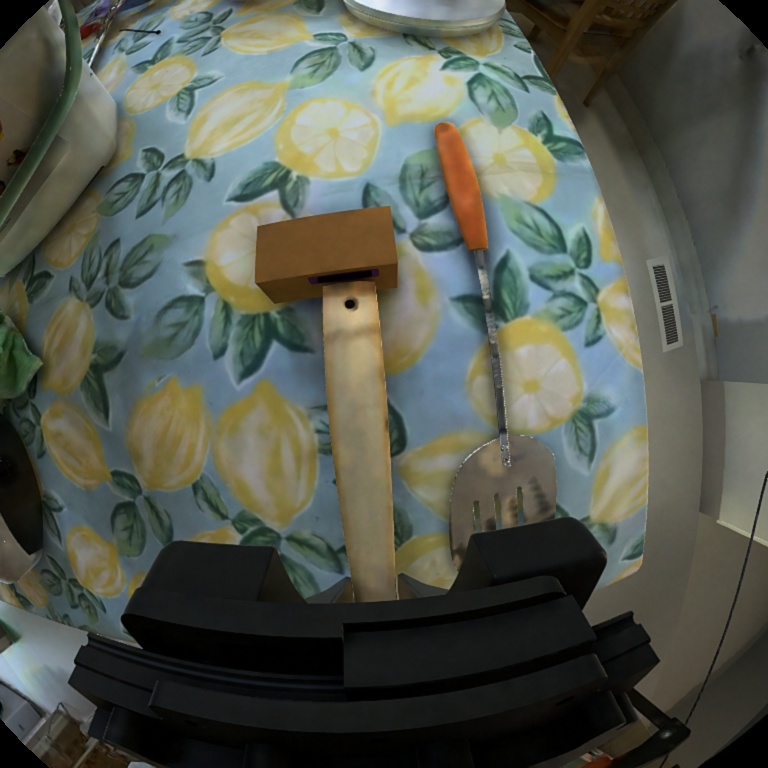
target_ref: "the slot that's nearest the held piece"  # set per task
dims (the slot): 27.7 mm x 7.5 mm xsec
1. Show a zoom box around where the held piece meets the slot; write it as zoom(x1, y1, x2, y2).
zoom(230, 260, 460, 490)
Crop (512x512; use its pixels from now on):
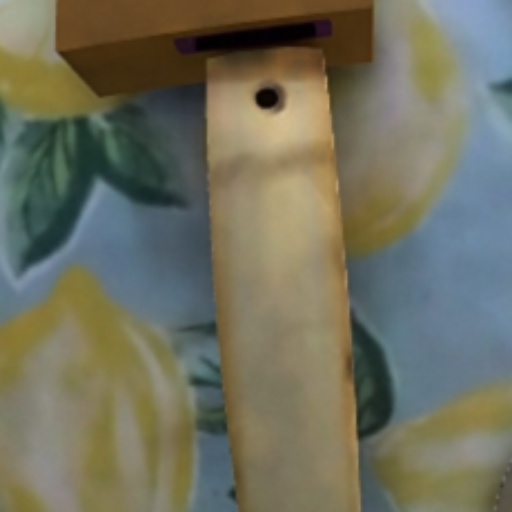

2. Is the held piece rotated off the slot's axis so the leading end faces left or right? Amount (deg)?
0.0°

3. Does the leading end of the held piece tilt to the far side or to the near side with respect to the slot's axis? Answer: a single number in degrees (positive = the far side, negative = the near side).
4.5

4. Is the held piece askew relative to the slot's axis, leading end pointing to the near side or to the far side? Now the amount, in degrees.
Far side, 4.5°

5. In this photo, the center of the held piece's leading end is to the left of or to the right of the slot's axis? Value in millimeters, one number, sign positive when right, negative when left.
1.7

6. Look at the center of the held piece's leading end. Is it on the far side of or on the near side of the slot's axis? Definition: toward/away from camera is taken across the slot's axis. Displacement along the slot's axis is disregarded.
Far side

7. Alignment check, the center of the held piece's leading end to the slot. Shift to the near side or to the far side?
Near side

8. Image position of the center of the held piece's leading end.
[262, 53]

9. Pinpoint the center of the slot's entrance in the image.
[253, 37]

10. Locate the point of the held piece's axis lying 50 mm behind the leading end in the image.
[279, 268]

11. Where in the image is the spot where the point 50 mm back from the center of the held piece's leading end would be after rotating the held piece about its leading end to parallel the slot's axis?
[279, 272]
